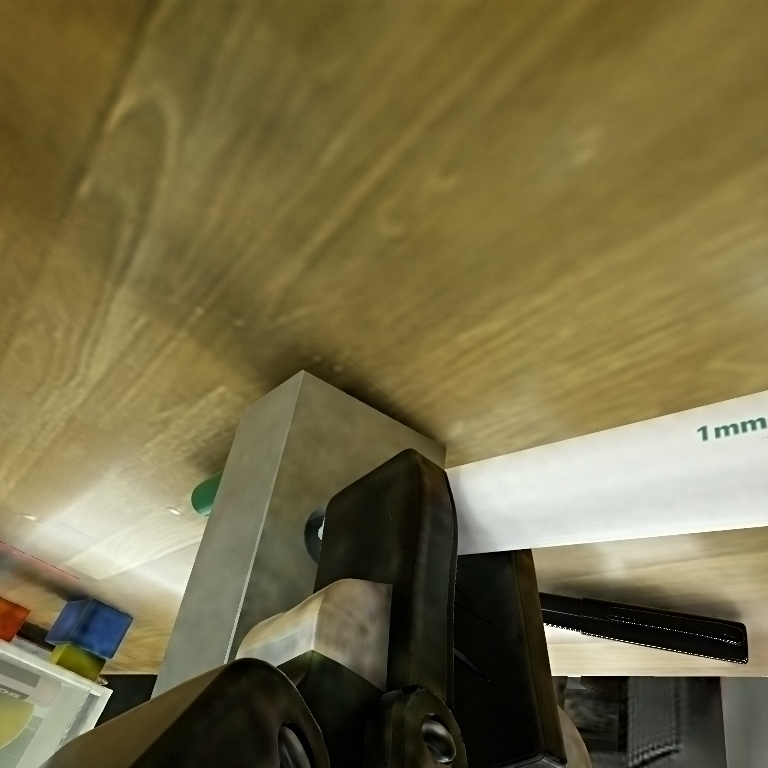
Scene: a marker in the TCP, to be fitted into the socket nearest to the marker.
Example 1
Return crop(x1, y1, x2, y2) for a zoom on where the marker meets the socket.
crop(210, 470, 380, 640)
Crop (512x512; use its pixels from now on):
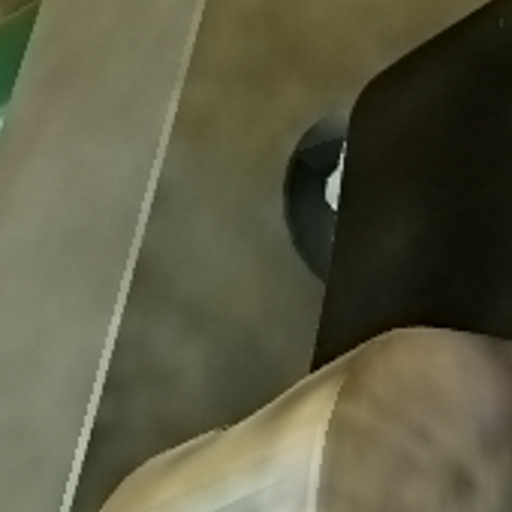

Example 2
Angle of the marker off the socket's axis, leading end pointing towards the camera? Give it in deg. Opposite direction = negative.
+1.8

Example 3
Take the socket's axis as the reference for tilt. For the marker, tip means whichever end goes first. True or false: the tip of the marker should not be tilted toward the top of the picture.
True

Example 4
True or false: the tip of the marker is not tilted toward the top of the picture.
False

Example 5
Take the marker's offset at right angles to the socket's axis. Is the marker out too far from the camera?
No

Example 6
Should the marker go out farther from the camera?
Yes
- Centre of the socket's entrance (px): (361, 201)
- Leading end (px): (334, 192)
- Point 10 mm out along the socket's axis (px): (443, 178)
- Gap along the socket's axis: 2.4 mm
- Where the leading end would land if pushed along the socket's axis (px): (316, 198)
